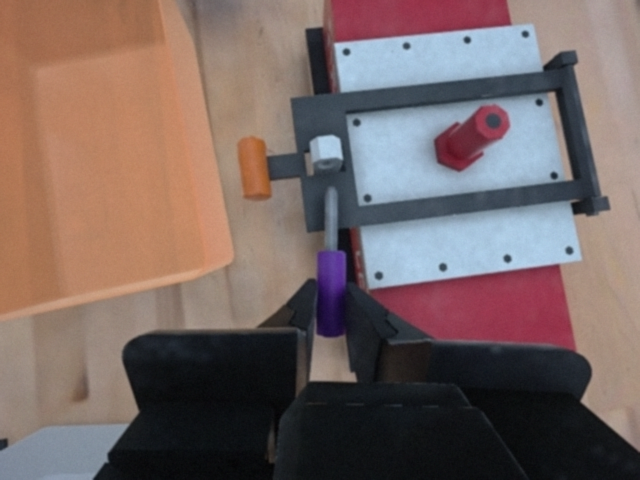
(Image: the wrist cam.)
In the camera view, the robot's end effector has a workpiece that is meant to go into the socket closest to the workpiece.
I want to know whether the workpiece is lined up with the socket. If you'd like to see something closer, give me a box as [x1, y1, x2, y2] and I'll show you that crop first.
[270, 90, 410, 230]
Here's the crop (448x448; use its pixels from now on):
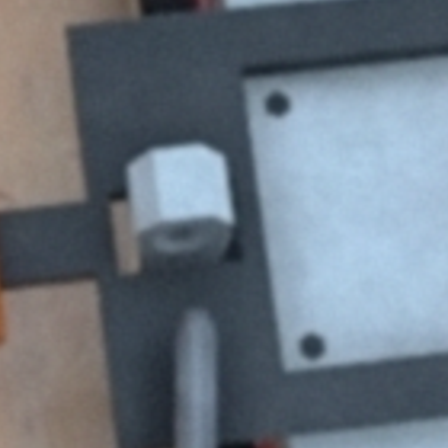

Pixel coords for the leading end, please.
[196, 310]

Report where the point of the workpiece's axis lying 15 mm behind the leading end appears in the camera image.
[196, 399]

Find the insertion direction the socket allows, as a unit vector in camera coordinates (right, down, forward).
[-0.13, -0.99, 0.05]

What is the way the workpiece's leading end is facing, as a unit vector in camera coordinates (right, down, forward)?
[0.01, -0.99, 0.13]

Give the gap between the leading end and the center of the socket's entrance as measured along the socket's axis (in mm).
13.6

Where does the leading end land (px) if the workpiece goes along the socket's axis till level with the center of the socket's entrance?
[186, 230]

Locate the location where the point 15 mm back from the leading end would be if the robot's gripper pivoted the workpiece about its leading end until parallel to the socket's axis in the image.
[208, 400]

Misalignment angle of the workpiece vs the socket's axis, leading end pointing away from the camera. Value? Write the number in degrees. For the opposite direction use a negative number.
5

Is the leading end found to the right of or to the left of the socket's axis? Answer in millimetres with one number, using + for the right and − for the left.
0.6

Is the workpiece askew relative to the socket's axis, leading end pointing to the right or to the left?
Right

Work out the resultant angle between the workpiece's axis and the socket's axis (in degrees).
9
